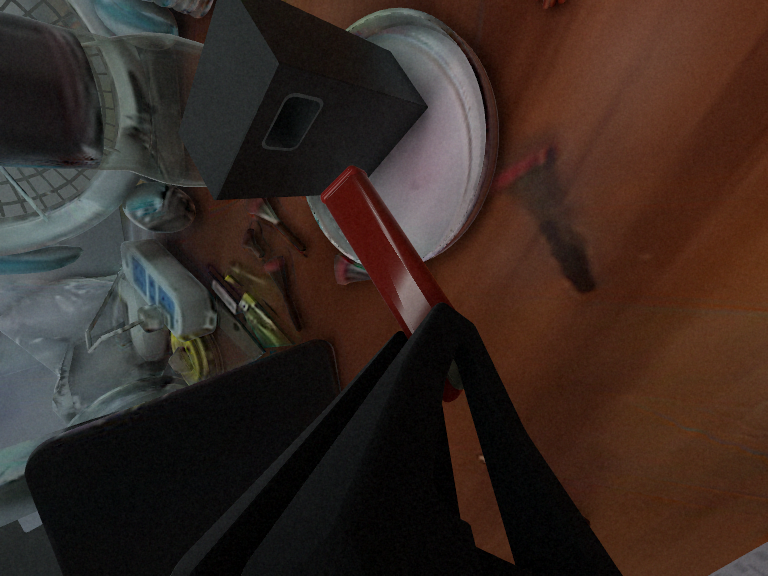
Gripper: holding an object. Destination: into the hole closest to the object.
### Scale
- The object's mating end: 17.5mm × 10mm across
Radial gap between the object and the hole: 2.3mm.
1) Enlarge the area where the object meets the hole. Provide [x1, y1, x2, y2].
[160, 0, 490, 330]
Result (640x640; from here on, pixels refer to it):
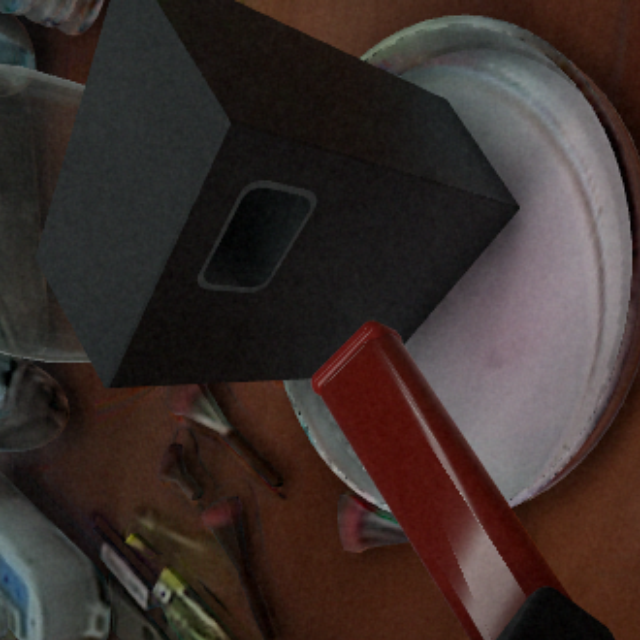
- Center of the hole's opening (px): x=256, y=241
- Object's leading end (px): x=349, y=352
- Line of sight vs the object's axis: 60°
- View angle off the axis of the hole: 53°
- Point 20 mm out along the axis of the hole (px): x=309, y=329
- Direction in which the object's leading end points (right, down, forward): [-0.52, -0.83, 0.20]
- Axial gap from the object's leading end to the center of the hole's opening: 25.6 mm
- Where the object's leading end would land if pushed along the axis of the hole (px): x=283, y=242
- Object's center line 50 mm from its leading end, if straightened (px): x=492, y=587

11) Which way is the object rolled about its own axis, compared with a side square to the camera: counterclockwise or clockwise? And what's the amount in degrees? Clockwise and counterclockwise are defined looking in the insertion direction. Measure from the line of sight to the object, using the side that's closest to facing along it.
Counterclockwise, 21°

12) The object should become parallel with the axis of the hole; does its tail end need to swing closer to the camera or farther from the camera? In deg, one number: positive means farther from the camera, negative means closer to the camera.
3

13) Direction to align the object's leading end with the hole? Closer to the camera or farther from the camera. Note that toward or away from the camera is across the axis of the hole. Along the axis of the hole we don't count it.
Closer

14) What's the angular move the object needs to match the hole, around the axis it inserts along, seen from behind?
16 degrees counterclockwise

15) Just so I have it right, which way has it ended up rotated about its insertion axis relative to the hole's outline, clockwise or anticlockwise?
Clockwise
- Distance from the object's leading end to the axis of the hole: 5.8 mm
